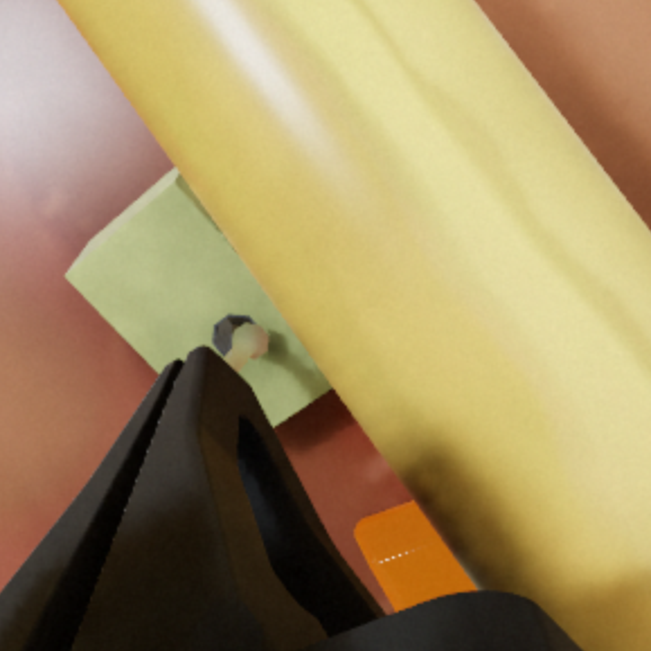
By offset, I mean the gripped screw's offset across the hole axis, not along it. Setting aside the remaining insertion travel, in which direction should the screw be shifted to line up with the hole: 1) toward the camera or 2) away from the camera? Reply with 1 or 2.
2
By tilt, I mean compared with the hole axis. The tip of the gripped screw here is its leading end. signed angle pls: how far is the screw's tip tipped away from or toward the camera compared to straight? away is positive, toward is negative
+7°
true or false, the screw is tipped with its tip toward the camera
false
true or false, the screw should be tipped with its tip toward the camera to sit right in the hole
true
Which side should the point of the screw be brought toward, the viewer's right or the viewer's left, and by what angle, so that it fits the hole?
The viewer's left, 11°
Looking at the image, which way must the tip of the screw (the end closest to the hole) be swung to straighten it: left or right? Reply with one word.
left
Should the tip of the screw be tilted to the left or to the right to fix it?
The tip should be tilted to the left.
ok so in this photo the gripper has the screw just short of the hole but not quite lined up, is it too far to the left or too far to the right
too far to the right
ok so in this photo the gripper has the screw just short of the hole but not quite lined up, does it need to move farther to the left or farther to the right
farther to the left
